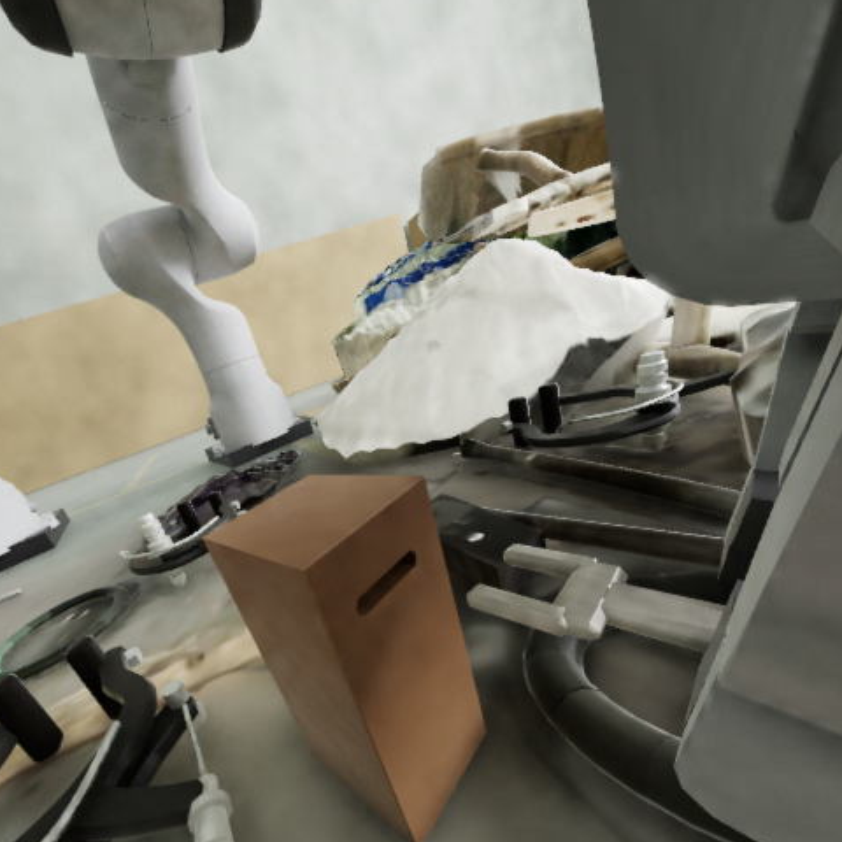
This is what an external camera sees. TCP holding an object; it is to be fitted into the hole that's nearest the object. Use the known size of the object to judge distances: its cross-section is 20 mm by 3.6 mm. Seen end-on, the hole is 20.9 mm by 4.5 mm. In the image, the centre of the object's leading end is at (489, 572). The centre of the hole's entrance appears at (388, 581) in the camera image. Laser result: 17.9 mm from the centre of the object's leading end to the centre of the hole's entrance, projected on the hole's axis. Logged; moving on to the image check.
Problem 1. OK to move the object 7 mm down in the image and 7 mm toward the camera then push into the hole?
Not yet. Tilt the object's tail end 2° up in the image, pivoting on its leading end. Twist it 3° counterclockwise, as seen from its tail end. Then make that move, and guide it straight in.
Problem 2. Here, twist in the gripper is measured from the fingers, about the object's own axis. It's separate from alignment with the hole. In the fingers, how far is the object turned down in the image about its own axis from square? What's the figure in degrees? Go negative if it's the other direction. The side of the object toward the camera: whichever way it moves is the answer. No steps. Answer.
-1
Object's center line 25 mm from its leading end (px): (662, 615)
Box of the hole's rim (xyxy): [356, 549, 416, 616]
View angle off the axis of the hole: 52°
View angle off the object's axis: 67°
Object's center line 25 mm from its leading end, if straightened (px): (662, 607)
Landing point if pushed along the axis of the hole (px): (412, 556)
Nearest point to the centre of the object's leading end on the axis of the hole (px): (466, 603)
